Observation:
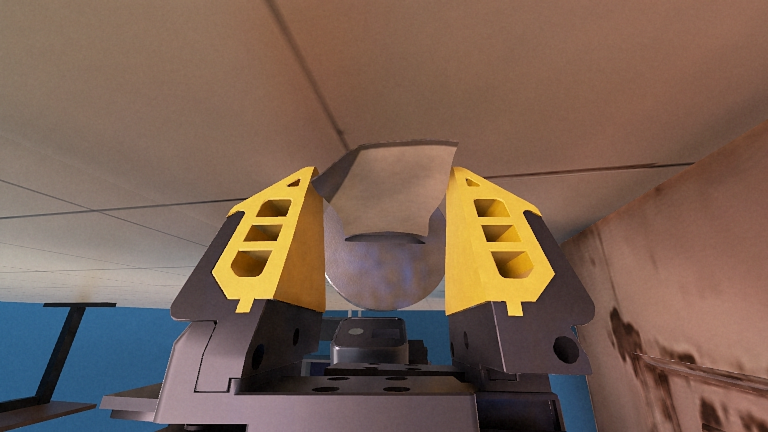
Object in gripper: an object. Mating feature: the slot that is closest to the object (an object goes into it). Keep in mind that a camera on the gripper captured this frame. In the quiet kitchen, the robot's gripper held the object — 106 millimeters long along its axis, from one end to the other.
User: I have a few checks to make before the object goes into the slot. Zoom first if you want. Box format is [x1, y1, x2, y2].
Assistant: [320, 130, 490, 300]
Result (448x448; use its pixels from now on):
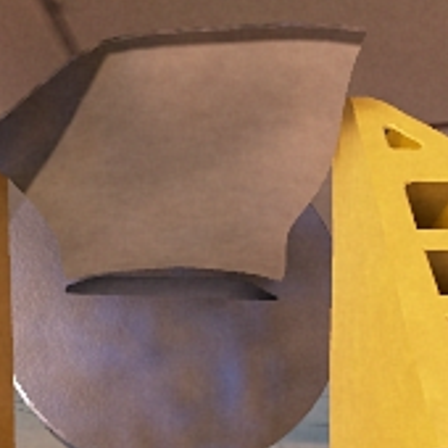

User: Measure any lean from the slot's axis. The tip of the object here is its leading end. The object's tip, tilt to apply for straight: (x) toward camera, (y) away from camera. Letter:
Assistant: x

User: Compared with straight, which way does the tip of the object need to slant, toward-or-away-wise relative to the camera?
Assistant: Toward the camera

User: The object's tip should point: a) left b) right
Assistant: a

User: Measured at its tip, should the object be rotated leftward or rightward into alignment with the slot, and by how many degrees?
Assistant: Leftward, 5°

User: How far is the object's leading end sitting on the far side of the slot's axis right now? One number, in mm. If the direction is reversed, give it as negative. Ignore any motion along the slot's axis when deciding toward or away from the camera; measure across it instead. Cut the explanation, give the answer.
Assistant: 2.2

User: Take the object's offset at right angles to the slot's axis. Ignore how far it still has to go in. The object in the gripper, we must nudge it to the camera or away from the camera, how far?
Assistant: To the camera, 2.2 mm.

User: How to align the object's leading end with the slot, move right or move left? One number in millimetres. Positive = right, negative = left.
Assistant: 0.8
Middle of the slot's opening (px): (172, 286)
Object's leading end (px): (173, 273)
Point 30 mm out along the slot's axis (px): (185, 250)
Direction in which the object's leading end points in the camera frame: [0.00, 0.35, 0.94]
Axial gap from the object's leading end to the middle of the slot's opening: 4.7 mm
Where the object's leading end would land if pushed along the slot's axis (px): (172, 278)
